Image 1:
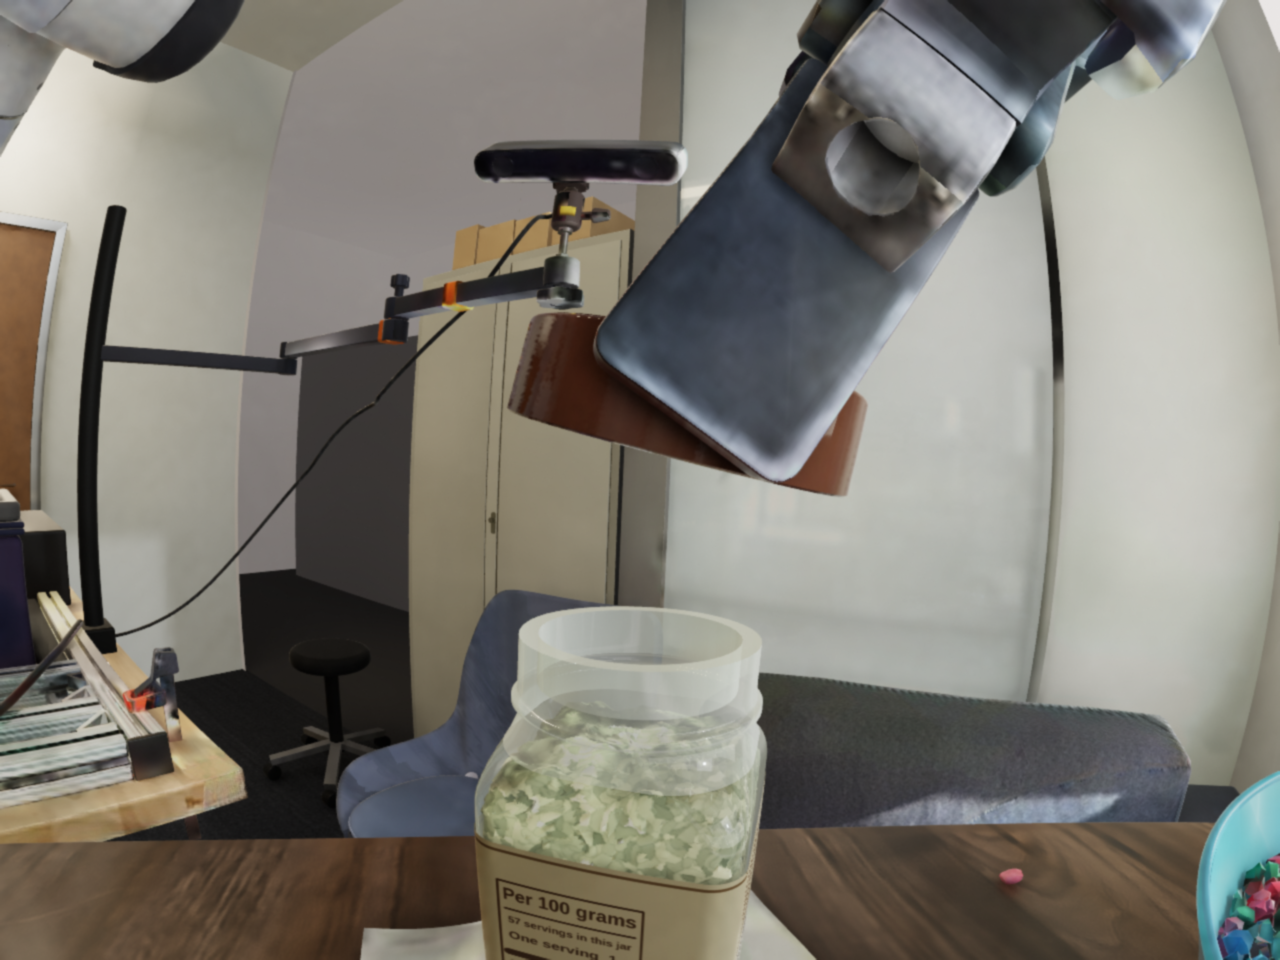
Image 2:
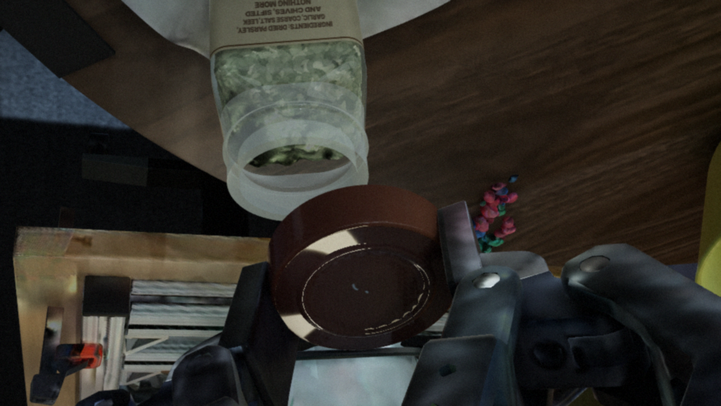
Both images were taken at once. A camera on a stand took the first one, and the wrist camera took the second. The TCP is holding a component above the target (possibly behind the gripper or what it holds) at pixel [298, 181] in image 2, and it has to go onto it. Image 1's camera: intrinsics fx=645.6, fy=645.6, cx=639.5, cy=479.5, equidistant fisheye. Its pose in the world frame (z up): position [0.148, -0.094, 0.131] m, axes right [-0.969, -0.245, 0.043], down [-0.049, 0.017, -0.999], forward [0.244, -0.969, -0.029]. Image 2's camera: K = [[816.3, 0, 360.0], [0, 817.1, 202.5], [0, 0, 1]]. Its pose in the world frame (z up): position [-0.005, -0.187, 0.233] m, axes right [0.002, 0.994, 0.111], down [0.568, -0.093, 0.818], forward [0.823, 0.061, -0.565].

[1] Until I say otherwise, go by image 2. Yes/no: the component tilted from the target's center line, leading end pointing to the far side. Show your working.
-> If it were straight, the component would be seen about 59° from end-on
It's seen about 47° from end-on
Its tail end leans 59 - 47 = 12° to the near side, so its leading end points to the far side
Final answer: Yes
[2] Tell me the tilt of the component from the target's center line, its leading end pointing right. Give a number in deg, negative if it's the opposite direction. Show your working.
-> Leading end at (360, 253)
10 mm back along its center line: (365, 284)
If it were straight, that would be at (365, 290)
The difference has a component of 1.1 px right
At about 4.3 px/mm, that's 1.1 / 4.3 = 0.3 mm
Its tail end leans asin(0.3 / 10) = 2° that way, so its leading end points left
Final answer: -2
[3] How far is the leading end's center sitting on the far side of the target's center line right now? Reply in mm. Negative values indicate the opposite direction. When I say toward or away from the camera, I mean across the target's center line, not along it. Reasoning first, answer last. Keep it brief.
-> Image 2: leading end at (360, 253), target at (298, 181)
Image 1: leading end at (677, 451), target at (640, 633)
Let g be the gap along the axis, d the offset away from image 2's camera, and s the offset to the right in image 2
s ≈ 13.5 mm
In image 2 it looks 18.4 mm out along the axis: 0.81 g + 0.59 d - 0.02 s = 18.4
In image 1 it looks 3.7 mm across the axis (right is positive): -0.98 d - 0.21 s = 3.7
Solving: g = 27.9 mm, d = -6.7 mm
Final answer: -6.7
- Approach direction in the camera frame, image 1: [-0.04, 1.00, 0.03]
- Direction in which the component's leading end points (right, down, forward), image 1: [-0.24, 0.96, 0.10]
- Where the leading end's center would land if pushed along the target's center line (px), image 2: (348, 161)
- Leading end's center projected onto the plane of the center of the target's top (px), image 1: (667, 663)
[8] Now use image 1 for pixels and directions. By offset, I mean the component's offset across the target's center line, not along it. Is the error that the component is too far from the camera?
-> No
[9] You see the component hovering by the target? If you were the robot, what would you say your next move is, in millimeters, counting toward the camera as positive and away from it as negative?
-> -14.5 mm
